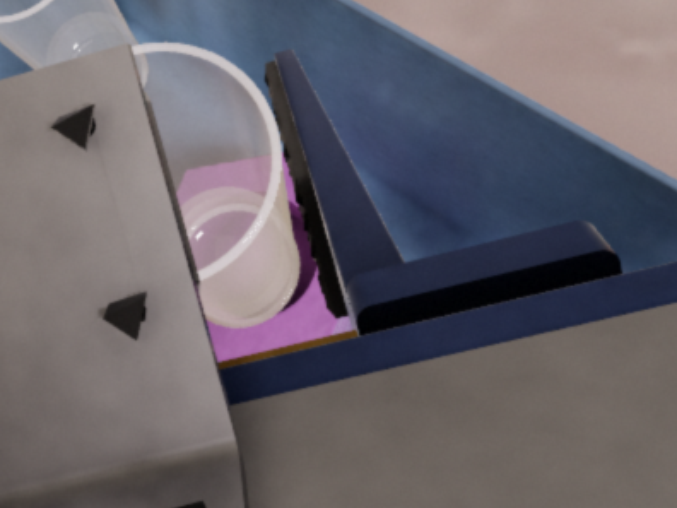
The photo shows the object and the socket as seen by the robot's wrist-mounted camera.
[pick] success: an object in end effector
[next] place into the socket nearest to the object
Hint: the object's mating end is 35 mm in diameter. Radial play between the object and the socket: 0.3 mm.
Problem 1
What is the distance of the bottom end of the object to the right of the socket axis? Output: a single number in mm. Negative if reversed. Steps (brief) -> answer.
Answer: Leading end at (237, 265), socket at (253, 253)
Gap along the axis ≈ 3.9 mm
Pushed straight in, it lands at (239, 267)
Its miss has a component of 13.7 px to the left
Scale that way ≈ 3.58 px/mm
Offset = 13.7 / 3.58 = 3.8 mm
=> -3.8
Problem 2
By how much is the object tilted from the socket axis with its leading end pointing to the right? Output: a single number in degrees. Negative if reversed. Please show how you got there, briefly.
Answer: Leading end at (237, 265)
50 mm back along its center line: (205, 226)
If it were straight, that would be at (198, 224)
The difference has a component of 6.8 px to the right
At about 4.33 px/mm, that's 6.8 / 4.33 = 1.6 mm
Its rear end leans asin(1.6 / 50) = 2° that way, so its leading end points to the left
=> -2
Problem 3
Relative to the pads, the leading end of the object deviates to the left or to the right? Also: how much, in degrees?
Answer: 1° right
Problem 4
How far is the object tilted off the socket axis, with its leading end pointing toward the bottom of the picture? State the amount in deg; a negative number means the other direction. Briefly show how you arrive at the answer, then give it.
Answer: Leading end at (237, 265)
50 mm back along its center line: (205, 226)
If it were straight, that would be at (198, 224)
The difference has a component of 2.5 px toward the bottom of the picture
At about 4.31 px/mm, that's 2.5 / 4.31 = 0.6 mm
Its rear end leans asin(0.6 / 50) = 1° that way, so its leading end points toward the top of the picture
=> -1
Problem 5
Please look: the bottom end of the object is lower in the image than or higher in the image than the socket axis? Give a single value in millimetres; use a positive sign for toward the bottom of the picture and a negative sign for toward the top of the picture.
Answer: 3.9
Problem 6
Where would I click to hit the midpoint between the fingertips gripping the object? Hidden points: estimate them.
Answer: (164, 151)
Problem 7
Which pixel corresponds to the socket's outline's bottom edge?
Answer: (255, 318)
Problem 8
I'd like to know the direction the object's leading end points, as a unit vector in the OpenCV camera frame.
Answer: [0.25, 0.31, 0.92]
